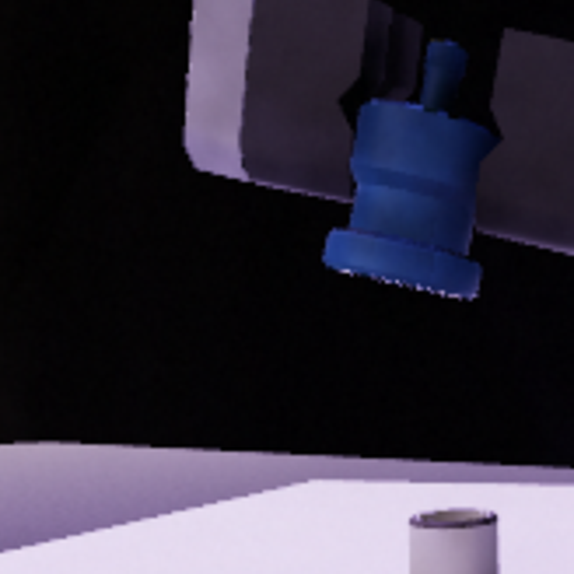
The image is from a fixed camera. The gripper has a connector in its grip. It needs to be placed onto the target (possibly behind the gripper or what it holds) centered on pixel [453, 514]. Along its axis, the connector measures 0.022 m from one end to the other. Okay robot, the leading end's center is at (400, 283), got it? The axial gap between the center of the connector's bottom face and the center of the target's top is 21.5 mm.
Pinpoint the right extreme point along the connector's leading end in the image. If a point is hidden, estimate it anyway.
(475, 300)
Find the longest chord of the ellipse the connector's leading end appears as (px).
157 px
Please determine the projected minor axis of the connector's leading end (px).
3 px
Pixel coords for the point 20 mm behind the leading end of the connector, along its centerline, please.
(445, 65)
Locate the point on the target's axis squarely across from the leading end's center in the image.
(449, 284)
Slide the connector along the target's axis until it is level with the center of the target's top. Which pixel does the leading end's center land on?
(405, 518)
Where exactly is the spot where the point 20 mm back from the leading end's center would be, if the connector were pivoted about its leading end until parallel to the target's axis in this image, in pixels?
(395, 61)
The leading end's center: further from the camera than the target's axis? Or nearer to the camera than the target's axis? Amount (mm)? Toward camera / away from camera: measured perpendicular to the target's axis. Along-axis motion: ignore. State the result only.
nearer, 1 mm
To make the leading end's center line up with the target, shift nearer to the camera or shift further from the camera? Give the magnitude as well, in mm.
further, 1 mm
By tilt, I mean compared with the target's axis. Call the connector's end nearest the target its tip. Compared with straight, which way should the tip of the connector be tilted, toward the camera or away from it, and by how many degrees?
Toward the camera, 3.4°
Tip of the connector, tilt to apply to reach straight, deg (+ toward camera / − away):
3.4°
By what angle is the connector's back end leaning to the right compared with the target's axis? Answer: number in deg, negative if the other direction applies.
12.5
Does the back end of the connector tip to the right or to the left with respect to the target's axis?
right
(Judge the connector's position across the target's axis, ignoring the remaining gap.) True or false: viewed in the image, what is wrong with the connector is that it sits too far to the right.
False
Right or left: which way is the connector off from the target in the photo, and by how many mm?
Left, 4 mm
